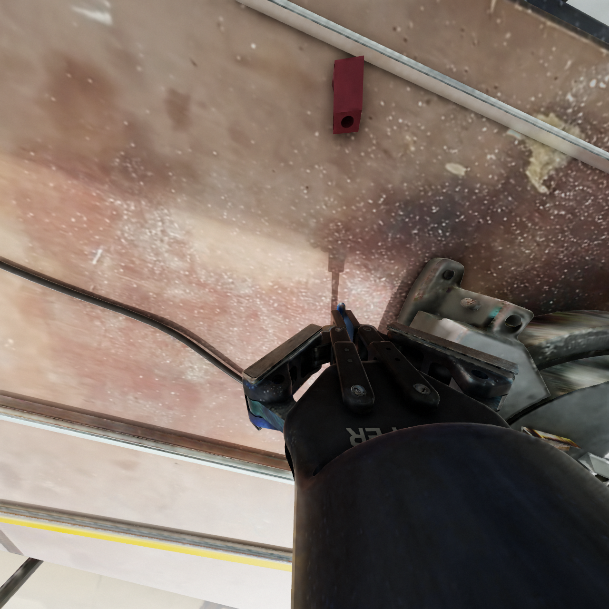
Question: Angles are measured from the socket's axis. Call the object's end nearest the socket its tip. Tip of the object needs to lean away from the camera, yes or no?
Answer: Yes

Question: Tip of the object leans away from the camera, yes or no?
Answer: No

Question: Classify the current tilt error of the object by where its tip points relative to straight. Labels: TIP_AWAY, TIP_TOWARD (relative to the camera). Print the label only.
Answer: TIP_TOWARD
